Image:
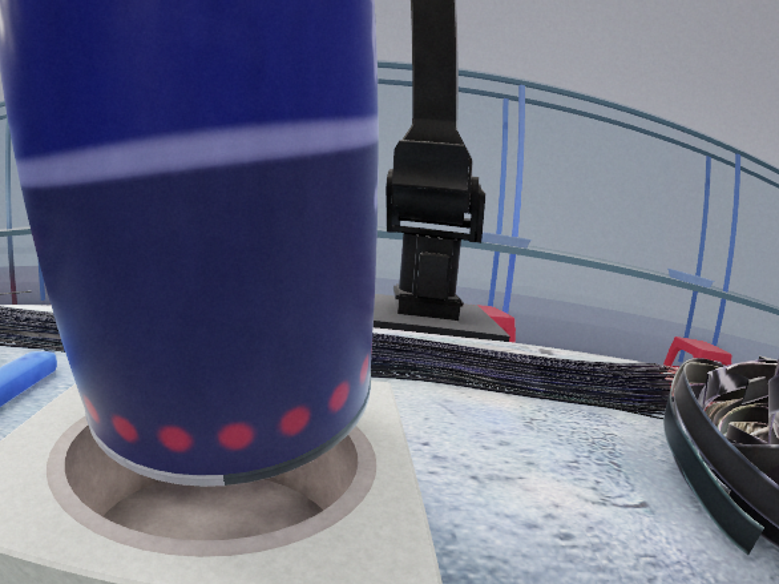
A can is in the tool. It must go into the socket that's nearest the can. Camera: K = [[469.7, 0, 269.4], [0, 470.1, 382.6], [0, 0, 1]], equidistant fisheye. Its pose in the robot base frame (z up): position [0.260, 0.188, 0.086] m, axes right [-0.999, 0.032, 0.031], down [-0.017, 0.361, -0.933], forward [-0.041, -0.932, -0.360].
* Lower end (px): (226, 382)
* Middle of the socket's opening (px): (210, 445)
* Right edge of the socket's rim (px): (353, 441)
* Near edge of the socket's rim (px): (210, 540)
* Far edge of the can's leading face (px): (221, 318)
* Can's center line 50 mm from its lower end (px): (199, 165)
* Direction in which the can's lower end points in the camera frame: [0.06, 0.82, 0.57]
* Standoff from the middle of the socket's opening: 13 mm
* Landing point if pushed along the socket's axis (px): (226, 430)

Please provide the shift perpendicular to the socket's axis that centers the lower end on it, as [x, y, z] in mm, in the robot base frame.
[3.3, 7.6, 0.0]

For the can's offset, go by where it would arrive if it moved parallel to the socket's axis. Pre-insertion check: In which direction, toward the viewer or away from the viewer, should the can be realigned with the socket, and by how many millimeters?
Toward the viewer, 7 mm

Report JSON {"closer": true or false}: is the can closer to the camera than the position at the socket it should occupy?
{"closer": false}

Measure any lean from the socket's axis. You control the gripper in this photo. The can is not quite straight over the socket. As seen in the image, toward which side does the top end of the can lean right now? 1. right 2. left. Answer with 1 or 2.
2

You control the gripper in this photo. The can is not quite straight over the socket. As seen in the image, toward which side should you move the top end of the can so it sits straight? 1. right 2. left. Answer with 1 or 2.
1

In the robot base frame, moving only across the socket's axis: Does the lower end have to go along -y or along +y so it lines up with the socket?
+y

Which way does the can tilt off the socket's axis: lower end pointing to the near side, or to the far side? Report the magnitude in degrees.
Far side, 13°

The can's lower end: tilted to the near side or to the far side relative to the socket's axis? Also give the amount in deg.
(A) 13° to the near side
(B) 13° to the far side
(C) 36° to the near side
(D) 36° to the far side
B
